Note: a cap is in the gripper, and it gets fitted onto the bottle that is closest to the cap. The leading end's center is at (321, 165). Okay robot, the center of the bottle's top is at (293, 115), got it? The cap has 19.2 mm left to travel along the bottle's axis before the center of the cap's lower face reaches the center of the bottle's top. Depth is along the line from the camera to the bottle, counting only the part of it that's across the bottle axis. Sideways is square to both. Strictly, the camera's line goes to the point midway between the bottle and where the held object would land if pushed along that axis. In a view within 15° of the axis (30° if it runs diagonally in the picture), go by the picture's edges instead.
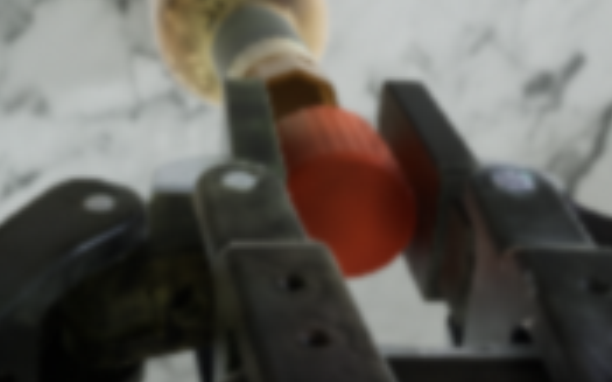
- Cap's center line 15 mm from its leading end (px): (337, 209)
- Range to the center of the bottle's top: 18.5 cm
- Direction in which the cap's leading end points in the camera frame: [-0.03, -0.38, 0.93]
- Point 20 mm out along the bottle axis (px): (312, 150)
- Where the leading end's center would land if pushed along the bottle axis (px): (301, 130)
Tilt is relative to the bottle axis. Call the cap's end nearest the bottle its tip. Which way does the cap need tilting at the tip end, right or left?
Left
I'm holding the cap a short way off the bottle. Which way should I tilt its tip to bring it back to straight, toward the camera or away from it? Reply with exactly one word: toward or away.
away
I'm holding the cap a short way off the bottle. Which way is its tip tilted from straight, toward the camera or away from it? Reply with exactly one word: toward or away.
toward
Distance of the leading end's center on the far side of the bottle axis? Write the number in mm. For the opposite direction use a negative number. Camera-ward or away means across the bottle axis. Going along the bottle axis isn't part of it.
3.5
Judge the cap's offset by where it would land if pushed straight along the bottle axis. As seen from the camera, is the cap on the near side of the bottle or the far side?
far
